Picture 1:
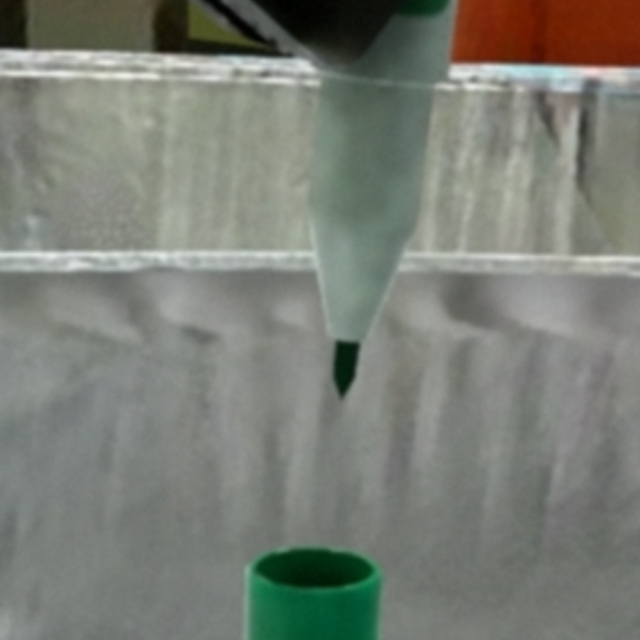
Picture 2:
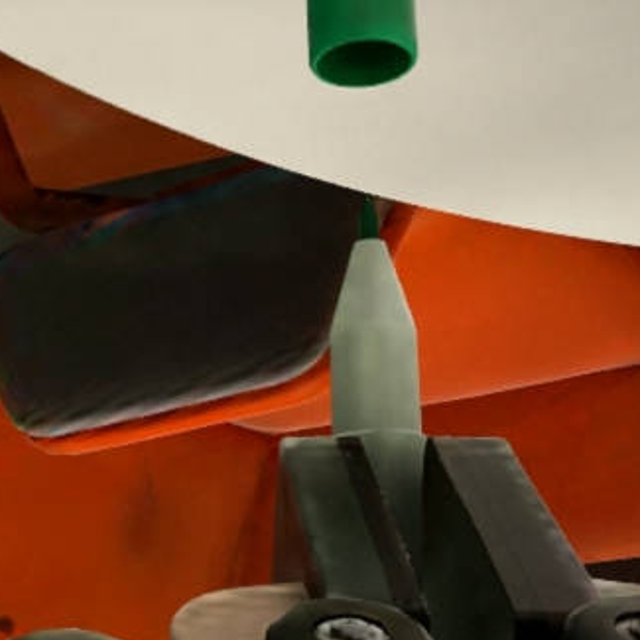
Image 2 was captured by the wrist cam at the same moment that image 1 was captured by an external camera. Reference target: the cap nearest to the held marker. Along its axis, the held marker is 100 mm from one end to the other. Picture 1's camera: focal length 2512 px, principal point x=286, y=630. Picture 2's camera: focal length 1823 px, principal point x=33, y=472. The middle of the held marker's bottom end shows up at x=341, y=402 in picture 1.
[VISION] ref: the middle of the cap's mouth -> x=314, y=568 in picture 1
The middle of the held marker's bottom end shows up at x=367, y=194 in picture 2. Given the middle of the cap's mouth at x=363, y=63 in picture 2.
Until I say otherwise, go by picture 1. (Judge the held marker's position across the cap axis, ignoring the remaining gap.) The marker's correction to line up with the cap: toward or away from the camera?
Toward

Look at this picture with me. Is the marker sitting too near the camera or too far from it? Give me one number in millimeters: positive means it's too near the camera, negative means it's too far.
-0.9 mm

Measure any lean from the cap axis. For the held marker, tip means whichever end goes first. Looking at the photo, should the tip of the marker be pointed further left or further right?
It should be pointed further right.

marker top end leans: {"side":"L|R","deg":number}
{"side":"R","deg":4.8}

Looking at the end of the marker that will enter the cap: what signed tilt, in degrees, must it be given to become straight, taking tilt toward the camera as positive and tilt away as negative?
-2.7°

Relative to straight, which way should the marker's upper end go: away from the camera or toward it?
Its upper end should go toward the camera.

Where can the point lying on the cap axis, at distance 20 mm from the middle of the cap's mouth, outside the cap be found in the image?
x=321, y=318

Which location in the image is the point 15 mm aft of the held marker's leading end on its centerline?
x=363, y=207

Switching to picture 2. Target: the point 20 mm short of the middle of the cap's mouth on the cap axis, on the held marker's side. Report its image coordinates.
x=372, y=249

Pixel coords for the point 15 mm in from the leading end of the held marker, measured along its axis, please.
x=373, y=341

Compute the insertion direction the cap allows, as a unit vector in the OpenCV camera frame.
[0.01, -0.96, 0.27]

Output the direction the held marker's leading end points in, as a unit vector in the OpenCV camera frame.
[0.00, -0.98, 0.18]

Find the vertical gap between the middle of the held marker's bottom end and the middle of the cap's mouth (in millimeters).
13.3

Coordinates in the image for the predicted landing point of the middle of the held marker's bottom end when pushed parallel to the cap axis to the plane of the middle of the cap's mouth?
x=361, y=72

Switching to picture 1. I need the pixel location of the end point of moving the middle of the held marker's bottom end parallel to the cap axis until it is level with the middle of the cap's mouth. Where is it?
x=336, y=565
